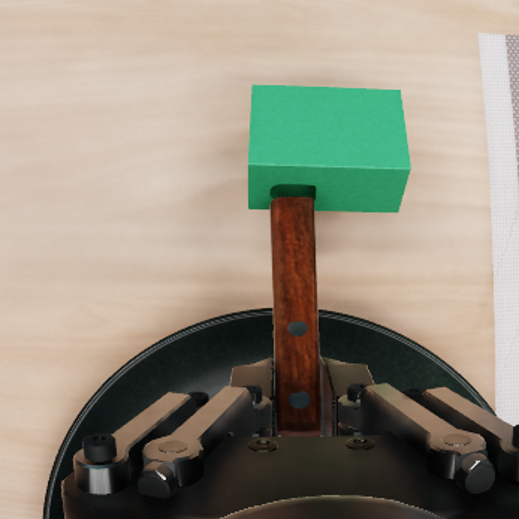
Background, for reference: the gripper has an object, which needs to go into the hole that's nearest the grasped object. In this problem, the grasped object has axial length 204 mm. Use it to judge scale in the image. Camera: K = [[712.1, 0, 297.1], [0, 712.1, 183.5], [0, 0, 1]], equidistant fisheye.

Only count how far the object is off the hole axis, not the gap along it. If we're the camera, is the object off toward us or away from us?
away from us

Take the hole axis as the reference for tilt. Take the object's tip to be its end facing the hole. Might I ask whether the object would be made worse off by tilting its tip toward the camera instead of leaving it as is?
No

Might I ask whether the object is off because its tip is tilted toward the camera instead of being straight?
No

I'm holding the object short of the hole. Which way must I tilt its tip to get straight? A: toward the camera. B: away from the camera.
A
